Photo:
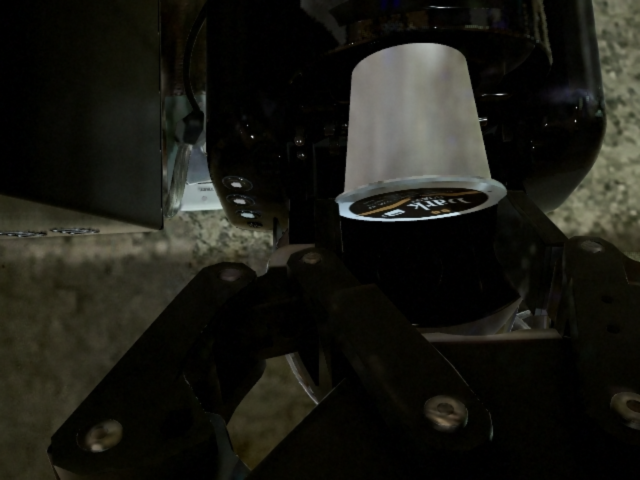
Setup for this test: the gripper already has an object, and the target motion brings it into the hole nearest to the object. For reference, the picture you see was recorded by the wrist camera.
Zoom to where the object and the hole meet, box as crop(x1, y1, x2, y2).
crop(230, 0, 540, 310)
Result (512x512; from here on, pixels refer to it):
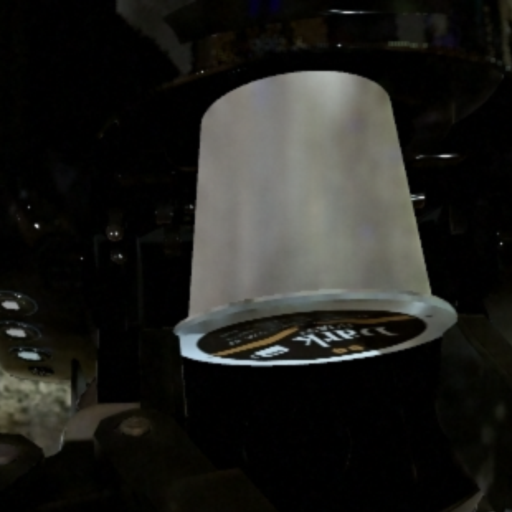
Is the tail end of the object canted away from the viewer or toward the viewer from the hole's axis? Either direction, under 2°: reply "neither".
Toward
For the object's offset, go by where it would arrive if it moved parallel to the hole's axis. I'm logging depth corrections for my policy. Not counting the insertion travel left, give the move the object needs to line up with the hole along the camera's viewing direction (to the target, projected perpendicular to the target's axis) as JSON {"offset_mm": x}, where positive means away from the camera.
{"offset_mm": 29.5}
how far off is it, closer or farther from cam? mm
closer, 29.5 mm
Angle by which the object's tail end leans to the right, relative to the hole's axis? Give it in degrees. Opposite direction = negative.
+1
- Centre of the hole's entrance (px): [305, 147]
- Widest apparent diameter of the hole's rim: 213 px
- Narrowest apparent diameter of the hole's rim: 70 px
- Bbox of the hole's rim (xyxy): [203, 106, 413, 180]
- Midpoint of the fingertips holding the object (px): [304, 362]
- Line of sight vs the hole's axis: 71°
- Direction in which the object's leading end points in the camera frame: [-0.04, -0.99, 0.16]
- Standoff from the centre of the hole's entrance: 4.3 mm
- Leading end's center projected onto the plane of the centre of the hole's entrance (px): [292, 97]
